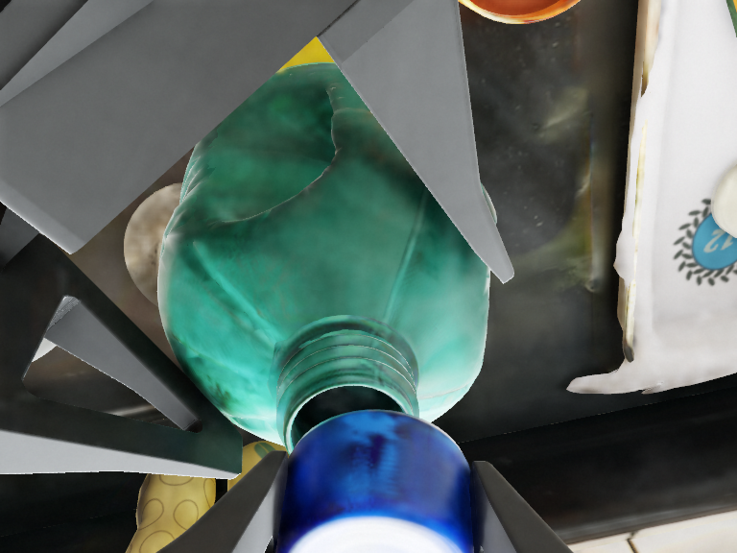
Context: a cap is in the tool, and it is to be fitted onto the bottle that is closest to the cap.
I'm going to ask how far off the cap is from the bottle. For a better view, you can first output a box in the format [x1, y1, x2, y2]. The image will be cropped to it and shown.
[180, 213, 520, 553]
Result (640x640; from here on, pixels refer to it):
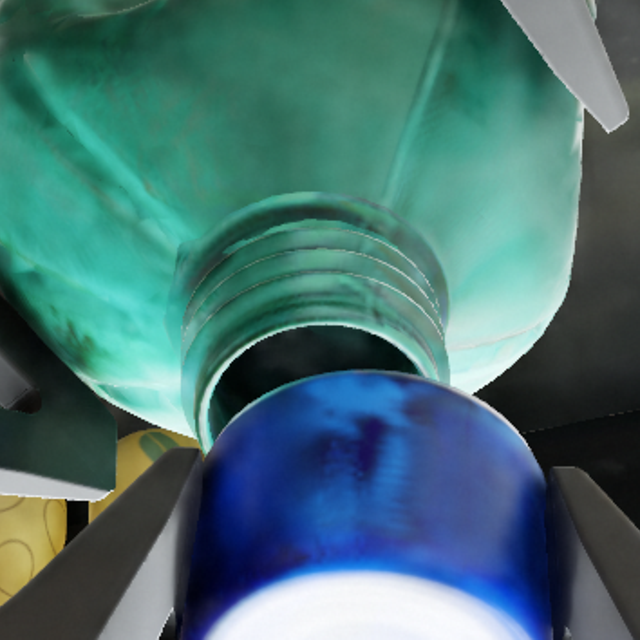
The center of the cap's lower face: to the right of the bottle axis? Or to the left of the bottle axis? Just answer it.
Right
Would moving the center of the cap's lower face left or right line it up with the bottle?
Left
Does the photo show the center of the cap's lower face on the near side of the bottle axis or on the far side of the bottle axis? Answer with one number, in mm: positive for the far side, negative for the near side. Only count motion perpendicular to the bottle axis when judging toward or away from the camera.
+1
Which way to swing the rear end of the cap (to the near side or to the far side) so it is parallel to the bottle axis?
Near side
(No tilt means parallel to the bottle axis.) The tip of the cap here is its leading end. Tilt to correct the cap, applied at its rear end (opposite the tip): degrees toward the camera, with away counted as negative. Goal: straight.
3°
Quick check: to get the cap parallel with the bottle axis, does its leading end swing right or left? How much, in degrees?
8° left
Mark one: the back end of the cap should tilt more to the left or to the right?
right
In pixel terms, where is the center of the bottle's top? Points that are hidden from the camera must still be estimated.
[319, 418]
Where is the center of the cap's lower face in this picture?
[372, 498]
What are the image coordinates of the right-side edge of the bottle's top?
[444, 403]
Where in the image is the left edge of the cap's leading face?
[200, 502]
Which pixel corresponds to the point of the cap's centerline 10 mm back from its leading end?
[368, 582]
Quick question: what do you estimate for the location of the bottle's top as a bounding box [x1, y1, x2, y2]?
[193, 315, 443, 512]
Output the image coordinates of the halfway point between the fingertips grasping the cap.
[372, 506]
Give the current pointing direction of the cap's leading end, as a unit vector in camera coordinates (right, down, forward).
[0.04, -0.50, 0.87]
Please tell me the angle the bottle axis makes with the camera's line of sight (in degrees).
41
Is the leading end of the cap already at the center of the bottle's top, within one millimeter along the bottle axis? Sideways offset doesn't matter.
No
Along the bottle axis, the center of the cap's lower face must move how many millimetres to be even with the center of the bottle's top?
12 mm
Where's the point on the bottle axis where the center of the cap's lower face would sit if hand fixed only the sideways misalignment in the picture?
[327, 500]
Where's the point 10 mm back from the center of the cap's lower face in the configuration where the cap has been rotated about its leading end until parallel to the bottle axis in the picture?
[383, 577]
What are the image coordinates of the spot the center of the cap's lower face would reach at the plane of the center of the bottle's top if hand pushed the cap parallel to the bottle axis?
[360, 417]
